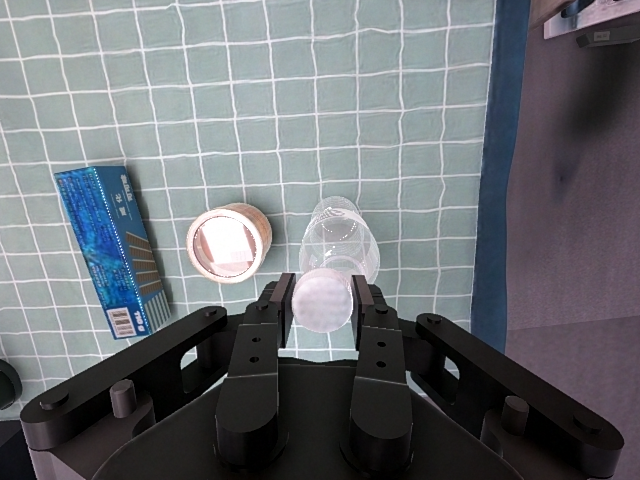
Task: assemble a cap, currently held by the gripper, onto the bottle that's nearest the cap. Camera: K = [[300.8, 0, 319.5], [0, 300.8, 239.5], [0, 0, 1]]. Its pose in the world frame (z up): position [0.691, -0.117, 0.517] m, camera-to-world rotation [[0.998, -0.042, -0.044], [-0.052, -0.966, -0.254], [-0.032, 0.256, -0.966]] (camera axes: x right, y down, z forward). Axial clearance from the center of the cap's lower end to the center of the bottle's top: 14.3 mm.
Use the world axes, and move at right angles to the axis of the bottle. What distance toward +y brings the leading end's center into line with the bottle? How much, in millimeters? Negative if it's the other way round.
-3
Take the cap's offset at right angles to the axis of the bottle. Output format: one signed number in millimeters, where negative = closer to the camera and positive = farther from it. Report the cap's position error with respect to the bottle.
-3
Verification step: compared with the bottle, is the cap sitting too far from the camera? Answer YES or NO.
NO
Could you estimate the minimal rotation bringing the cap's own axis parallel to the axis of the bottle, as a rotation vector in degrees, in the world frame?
[0, 0, 0]
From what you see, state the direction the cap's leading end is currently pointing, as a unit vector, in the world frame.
[-0.01, 0.00, -1.00]
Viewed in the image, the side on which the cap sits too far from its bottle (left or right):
Left
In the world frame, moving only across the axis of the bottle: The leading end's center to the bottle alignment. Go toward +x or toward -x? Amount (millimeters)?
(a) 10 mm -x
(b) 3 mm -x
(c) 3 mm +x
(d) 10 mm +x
d
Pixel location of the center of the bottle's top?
(341, 288)
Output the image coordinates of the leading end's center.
(322, 294)
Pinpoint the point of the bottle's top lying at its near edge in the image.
(341, 266)
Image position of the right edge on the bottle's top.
(364, 287)
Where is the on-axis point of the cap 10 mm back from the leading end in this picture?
(322, 302)
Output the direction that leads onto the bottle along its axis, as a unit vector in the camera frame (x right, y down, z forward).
[0.03, -0.26, 0.97]
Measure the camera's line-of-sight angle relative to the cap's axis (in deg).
25
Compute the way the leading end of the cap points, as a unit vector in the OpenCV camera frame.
[0.02, -0.26, 0.97]
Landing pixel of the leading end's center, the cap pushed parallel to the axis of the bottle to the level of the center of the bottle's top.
(323, 283)
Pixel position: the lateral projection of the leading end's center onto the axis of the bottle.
(342, 299)
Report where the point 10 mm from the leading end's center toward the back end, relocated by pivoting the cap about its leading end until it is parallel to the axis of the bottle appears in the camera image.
(322, 302)
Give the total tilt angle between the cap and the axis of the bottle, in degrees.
1
